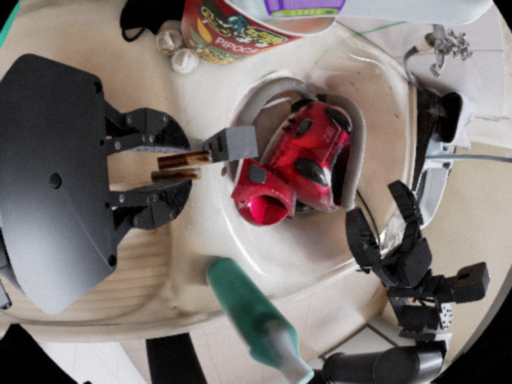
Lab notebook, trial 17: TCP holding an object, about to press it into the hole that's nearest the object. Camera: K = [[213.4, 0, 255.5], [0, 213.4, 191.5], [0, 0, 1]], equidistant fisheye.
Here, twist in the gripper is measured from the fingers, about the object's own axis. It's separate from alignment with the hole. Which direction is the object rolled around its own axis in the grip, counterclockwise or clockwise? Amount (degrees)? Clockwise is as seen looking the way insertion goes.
Can't tell exactly from this view: probably between 23 deg clockwise and 16 deg counterclockwise. A closer look or another angle would help.
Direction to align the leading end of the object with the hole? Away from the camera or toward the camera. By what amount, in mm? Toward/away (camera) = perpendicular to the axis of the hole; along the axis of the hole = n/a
Hard to tell from this view: probably between 2.0 mm toward and 16.0 mm away. A closer look or another angle would help.
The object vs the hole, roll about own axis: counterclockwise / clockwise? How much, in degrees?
Hard to tell from this view: probably between 20 deg clockwise and 19 deg counterclockwise. A closer look or another angle would help.
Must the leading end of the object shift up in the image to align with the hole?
yes
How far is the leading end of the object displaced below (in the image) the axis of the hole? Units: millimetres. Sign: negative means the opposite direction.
8.4
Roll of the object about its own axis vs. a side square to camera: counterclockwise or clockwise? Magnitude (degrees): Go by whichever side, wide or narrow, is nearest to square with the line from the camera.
Can't tell exactly from this view: somewhere between 22 deg clockwise and 17 deg counterclockwise. A closer look or another angle would help.
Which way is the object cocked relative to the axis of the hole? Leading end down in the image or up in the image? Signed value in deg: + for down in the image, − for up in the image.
1
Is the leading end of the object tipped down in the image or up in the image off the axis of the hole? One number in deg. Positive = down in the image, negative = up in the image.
1
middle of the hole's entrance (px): (210, 148)
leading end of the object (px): (211, 156)
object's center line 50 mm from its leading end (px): (161, 163)
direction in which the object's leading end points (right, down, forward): [0.90, -0.17, 0.41]
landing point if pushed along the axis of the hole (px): (213, 156)
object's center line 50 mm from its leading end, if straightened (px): (161, 164)
